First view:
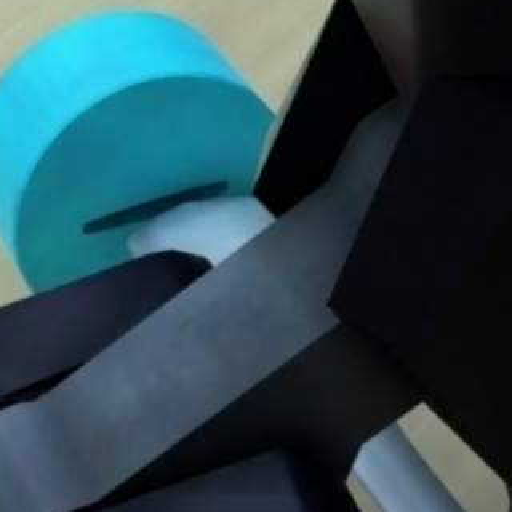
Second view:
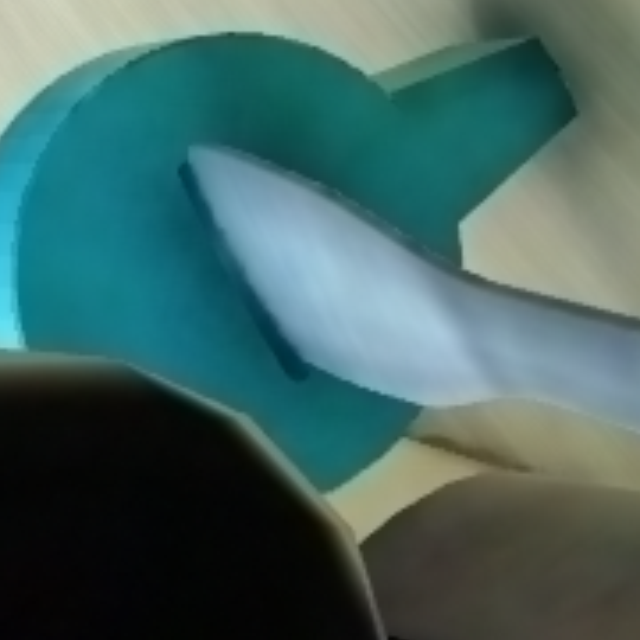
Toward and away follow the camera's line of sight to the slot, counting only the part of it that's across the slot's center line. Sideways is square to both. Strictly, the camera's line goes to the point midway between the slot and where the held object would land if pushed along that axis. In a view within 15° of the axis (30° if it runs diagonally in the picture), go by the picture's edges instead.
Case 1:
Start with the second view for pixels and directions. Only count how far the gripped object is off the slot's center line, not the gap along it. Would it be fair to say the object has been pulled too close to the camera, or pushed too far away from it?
pulled
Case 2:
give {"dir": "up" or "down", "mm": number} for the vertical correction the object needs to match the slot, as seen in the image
{"dir": "down", "mm": 2.5}
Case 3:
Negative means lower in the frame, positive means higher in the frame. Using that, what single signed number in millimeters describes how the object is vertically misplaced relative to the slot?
+2.5 mm
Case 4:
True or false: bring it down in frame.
True
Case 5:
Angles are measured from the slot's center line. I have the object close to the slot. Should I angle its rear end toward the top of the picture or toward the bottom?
Top
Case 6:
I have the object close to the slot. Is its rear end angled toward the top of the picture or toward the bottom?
Bottom
